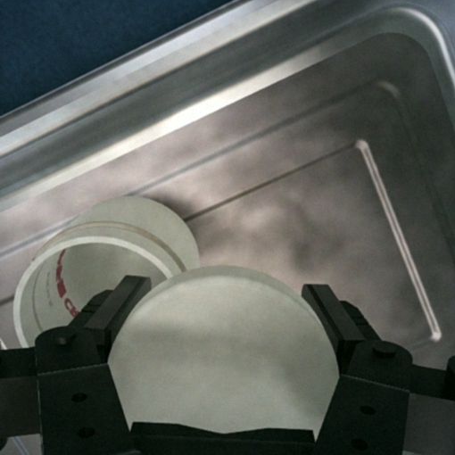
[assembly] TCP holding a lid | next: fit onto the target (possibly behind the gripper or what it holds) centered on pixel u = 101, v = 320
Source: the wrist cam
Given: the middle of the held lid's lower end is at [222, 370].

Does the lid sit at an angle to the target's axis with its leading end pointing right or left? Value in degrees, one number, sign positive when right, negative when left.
2
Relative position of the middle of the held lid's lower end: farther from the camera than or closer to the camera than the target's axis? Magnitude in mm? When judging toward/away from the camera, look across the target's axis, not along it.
farther, 0.5 mm
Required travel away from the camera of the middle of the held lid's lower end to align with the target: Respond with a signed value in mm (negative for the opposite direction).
-0.5
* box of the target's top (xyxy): [12, 236, 188, 397]
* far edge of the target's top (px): [84, 395]
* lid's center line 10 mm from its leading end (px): [222, 390]
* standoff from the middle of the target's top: 9.6 mm
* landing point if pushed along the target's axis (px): [223, 351]
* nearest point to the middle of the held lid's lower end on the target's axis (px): [91, 337]
